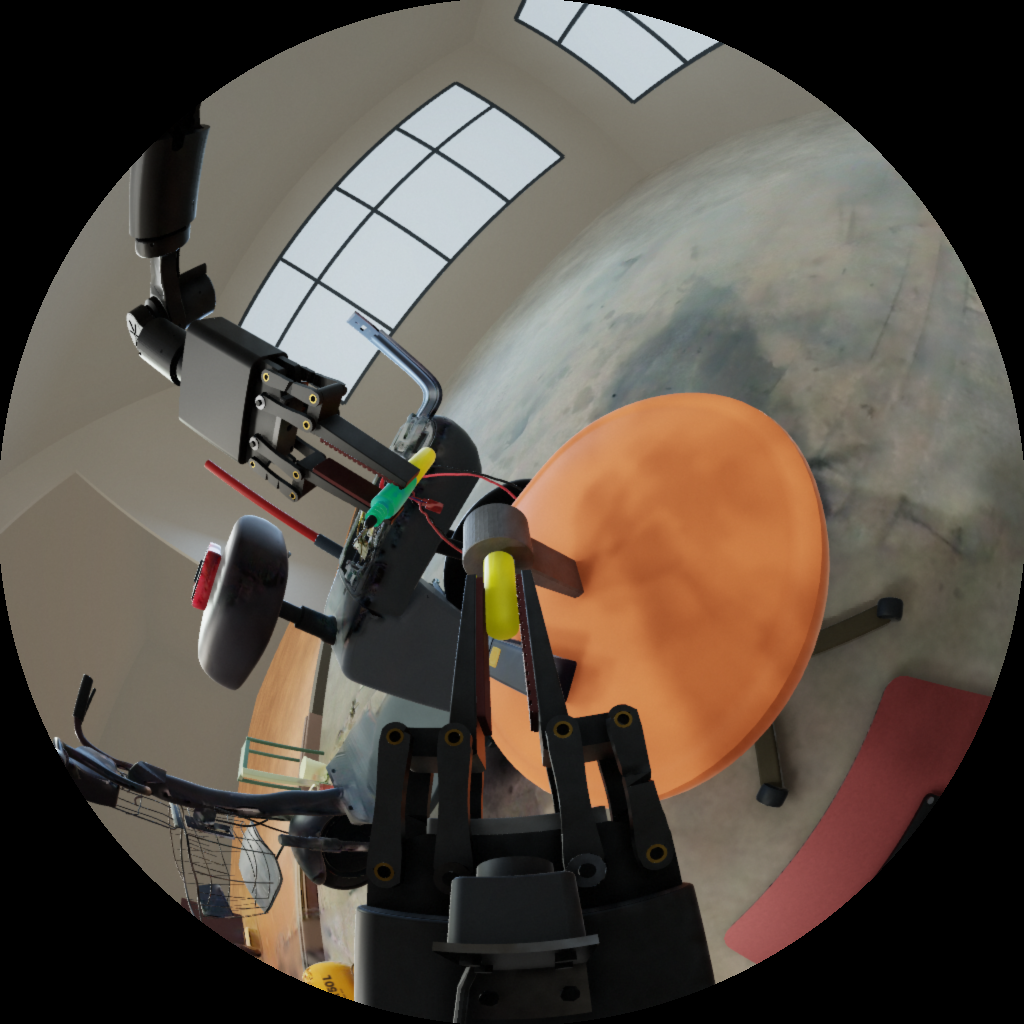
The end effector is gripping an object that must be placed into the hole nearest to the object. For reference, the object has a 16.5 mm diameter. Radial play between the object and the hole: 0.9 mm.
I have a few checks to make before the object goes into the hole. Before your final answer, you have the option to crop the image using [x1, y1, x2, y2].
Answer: [430, 520, 580, 670]
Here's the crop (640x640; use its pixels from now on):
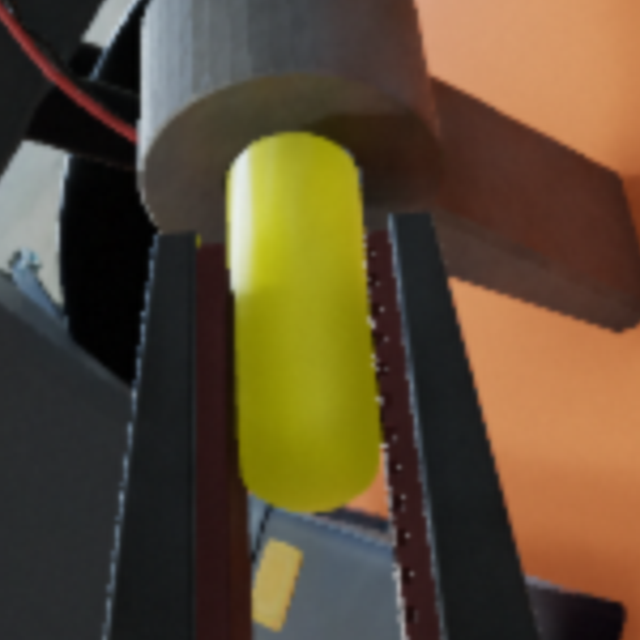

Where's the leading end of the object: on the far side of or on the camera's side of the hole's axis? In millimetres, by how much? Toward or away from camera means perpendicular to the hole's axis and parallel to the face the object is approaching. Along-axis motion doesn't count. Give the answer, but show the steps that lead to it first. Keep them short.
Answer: Leading end at (293, 180), hole at (292, 183)
Gap along the axis ≈ 4.0 mm
Pushed straight in, it lands at (291, 158)
Its miss has a component of 25.6 px towards the camera
Scale that way ≈ 5.22 px/mm
Offset = 25.6 / 5.22 = 4.9 mm
Answer: camera's side, 4.9 mm

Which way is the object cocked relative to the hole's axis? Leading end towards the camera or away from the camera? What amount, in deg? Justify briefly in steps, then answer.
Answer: Leading end at (293, 180)
30 mm back along its center line: (303, 353)
If it were straight, that would be at (308, 371)
The difference has a component of 17.2 px towards the camera
At about 5.12 px/mm, that's 17.2 / 5.12 = 3.4 mm
Its back end leans asin(3.4 / 30) = 7° that way, so its leading end points away from the camera
Answer: away, 7°

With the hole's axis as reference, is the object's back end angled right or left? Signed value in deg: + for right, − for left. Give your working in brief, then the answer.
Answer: Leading end at (293, 180)
30 mm back along its center line: (303, 353)
If it were straight, that would be at (308, 371)
The difference has a component of 3.9 px left
At about 8.83 px/mm, that's 3.9 / 8.83 = 0.4 mm
Its back end leans asin(0.4 / 30) = 1° that way, so its leading end points right
Answer: -1
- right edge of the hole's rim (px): (361, 178)
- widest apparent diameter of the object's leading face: 129 px
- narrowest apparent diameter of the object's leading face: 97 px
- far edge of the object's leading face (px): (296, 228)
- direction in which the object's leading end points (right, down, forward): [-0.07, -0.54, 0.84]
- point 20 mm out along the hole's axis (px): (301, 302)
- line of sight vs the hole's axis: 47°
